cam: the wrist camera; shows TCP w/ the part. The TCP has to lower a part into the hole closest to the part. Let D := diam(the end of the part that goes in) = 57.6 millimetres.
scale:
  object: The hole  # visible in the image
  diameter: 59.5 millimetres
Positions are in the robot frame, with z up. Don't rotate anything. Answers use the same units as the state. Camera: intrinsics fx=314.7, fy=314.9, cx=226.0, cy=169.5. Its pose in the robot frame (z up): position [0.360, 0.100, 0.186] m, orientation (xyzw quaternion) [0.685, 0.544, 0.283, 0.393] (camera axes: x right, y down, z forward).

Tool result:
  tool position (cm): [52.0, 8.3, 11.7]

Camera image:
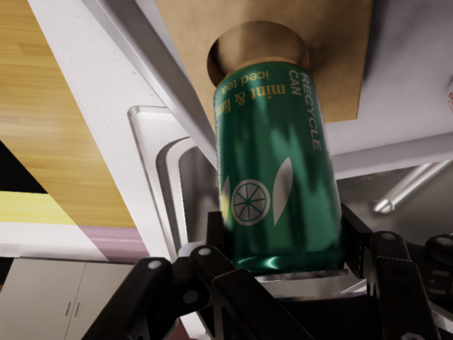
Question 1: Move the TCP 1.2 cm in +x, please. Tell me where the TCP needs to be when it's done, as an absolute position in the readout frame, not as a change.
[53.2, 8.3, 11.7]
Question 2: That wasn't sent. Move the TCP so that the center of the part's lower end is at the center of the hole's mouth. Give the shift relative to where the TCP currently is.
[0.0, -0.3, -1.3]
